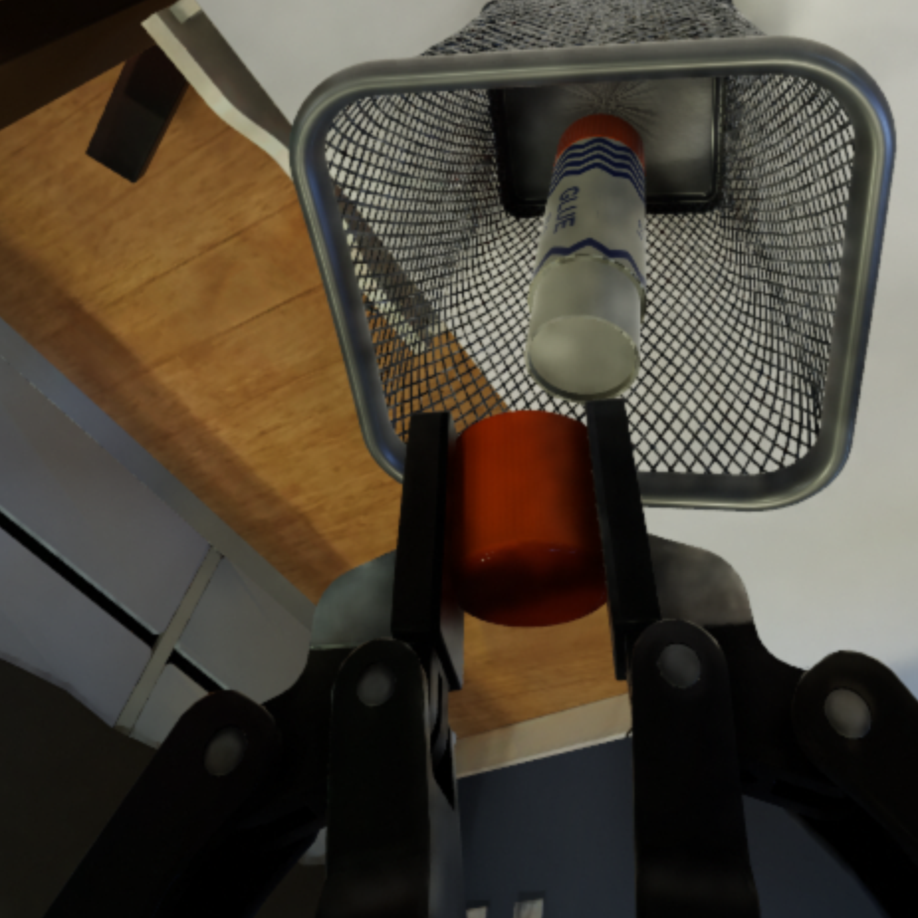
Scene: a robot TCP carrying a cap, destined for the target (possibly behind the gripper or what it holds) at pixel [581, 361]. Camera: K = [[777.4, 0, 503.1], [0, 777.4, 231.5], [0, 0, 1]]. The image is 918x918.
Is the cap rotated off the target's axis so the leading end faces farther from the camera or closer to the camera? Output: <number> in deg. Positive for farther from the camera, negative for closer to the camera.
-8
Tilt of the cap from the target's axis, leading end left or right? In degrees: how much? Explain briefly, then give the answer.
Leading end at (526, 456)
20 mm back along its center line: (531, 564)
If it were straight, that would be at (510, 552)
The difference has a component of 22.2 px right
At about 6.34 px/mm, that's 22.2 / 6.34 = 3.5 mm
Its back end leans asin(3.5 / 20) = 10° that way, so its leading end points left
Answer: left, 10 degrees
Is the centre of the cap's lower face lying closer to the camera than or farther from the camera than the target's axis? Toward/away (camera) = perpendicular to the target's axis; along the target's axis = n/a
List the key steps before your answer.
Leading end at (526, 456), target at (581, 361)
Gap along the axis ≈ 24.5 mm
Pushed straight on, it lands at (540, 366)
Its miss has a component of 10.9 px farther from the camera
Scale that way ≈ 3.75 px/mm
Offset = 10.9 / 3.75 = 2.9 mm
Answer: farther
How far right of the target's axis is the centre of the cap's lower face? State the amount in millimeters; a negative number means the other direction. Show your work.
Leading end at (526, 456), target at (581, 361)
Gap along the axis ≈ 24.5 mm
Pushed straight on, it lands at (540, 366)
Its miss has a component of 39.6 px left
Scale that way ≈ 4.92 px/mm
Offset = 39.6 / 4.92 = 8.0 mm
Answer: -8.0
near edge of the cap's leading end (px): (532, 408)
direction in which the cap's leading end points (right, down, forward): [-0.02, -0.64, 0.77]
